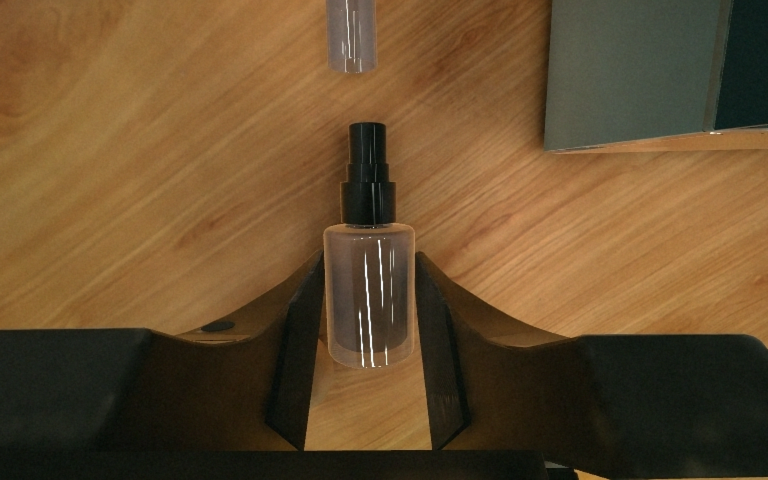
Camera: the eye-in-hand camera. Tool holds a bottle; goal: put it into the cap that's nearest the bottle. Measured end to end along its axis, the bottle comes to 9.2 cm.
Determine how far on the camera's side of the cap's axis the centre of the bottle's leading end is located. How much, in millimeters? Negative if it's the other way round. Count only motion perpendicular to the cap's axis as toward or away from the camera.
7

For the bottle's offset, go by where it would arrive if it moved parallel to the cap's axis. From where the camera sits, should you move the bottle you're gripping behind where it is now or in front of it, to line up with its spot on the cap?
Behind

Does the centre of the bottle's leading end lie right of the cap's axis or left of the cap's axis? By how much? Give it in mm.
right, 5 mm

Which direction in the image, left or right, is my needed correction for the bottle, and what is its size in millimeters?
Left, 5 mm

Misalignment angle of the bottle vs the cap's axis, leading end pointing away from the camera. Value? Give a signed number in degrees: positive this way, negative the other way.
1

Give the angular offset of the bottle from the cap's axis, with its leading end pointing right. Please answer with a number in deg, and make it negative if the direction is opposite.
1

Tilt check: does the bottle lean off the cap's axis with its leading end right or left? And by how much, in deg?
right, 1 degree
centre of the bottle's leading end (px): [367, 124]
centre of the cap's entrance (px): [352, 66]
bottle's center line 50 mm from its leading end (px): [369, 251]
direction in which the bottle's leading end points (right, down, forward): [-0.01, -0.99, -0.17]
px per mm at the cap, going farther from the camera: 0.8
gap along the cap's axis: 23 mm
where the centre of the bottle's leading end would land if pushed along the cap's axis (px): [365, 60]
